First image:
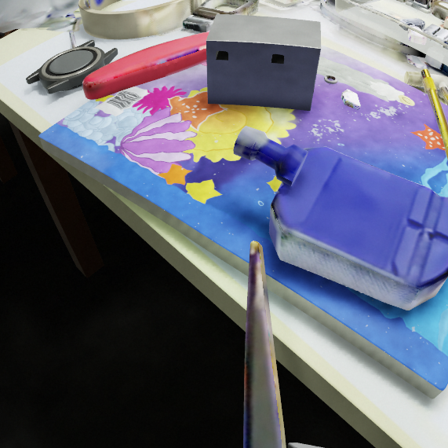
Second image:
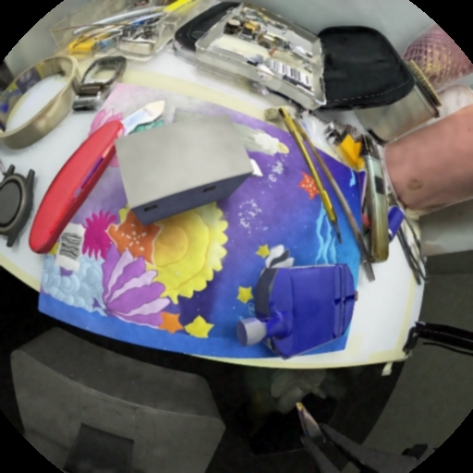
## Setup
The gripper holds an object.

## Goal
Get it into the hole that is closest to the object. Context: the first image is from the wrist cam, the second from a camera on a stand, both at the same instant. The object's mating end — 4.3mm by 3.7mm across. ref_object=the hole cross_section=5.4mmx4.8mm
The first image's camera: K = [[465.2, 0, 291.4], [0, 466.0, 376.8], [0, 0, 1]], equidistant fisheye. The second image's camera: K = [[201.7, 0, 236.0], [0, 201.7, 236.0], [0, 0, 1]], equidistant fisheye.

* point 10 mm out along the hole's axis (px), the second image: (218, 211)
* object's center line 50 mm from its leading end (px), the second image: (311, 427)
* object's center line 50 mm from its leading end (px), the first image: (265, 431)
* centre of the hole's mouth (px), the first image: (277, 58)
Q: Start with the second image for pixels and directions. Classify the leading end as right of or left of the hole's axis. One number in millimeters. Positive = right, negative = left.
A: 2
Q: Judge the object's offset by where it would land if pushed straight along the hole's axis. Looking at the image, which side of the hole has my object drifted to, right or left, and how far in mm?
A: Right, 2 mm
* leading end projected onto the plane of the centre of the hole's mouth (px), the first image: (277, 45)
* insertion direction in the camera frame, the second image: [-0.36, -0.93, -0.01]
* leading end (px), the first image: (255, 241)
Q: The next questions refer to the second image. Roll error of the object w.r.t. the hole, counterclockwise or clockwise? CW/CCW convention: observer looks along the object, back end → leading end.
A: counterclockwise
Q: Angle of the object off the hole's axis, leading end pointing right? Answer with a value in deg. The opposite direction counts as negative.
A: -2.5
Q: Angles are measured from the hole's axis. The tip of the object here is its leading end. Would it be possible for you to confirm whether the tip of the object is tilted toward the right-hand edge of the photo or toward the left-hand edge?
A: It is tilted toward the left-hand edge.
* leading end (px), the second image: (299, 405)
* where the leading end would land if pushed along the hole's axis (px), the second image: (211, 183)
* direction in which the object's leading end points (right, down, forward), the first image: [-0.06, -0.99, 0.13]
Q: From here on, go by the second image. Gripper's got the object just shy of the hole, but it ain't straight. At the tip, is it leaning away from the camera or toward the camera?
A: Toward
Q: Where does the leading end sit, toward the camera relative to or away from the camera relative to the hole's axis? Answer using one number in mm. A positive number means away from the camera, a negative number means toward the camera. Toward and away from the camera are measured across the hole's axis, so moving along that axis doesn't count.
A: -7
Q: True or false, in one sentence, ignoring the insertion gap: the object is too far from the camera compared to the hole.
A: False, it is not too far from the camera.
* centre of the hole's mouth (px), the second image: (209, 188)
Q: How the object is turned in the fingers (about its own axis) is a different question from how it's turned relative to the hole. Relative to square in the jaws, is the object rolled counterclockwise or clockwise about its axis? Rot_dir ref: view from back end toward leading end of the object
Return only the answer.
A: counterclockwise
